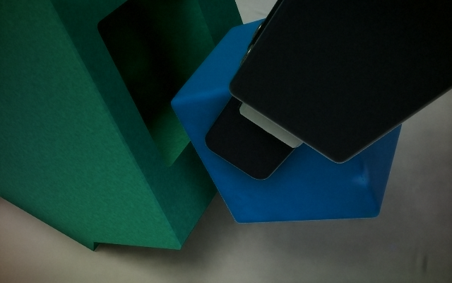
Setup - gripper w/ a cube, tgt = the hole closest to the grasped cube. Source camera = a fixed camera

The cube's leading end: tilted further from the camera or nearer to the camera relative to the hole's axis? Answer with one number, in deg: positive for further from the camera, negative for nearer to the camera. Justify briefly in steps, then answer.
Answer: If it were straight, the cube would be seen about 59° from end-on
It's seen about 58° from end-on
Its back end leans 59 - 58 = 1° nearer to the camera, so its leading end points further from the camera
So: 1

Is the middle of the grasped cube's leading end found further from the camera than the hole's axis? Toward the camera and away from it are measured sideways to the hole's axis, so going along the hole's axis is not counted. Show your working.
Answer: Leading end at [232, 122], hole at [174, 61]
Gap along the axis ≈ 11.1 mm
Pushed straight in, it lands at [206, 124]
Its miss has a component of 24.2 px further from the camera
Scale that way ≈ 1.68 px/mm
Offset = 24.2 / 1.68 = 14.4 mm
So: yes

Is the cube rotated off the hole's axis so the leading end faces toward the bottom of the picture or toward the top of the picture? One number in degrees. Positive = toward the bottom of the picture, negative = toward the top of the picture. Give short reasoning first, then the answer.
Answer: Leading end at [232, 122]
10 mm back along its center line: [257, 118]
If it were straight, that would be at [257, 121]
The difference has a component of 2.6 px toward the top of the picture
At about 2.96 px/mm, that's 2.6 / 2.96 = 0.9 mm
Its back end leans asin(0.9 / 10) = 5° that way, so its leading end points toward the bottom of the picture
So: 5
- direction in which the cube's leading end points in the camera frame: [-0.83, 0.12, 0.55]
